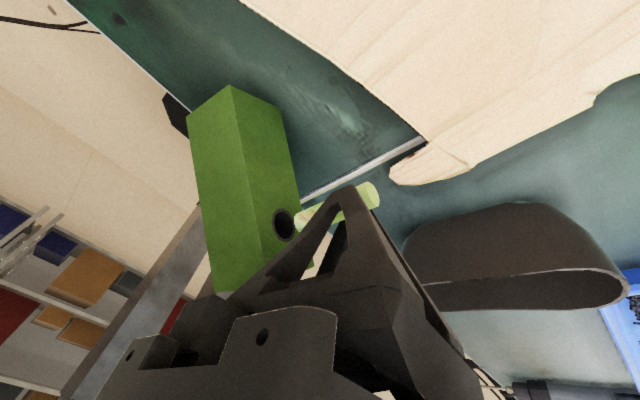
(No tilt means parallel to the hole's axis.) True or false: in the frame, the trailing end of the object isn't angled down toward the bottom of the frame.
True
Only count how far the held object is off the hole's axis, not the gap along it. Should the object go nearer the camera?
Yes
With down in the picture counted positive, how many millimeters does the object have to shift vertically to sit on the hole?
-2.3 mm
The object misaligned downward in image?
Yes
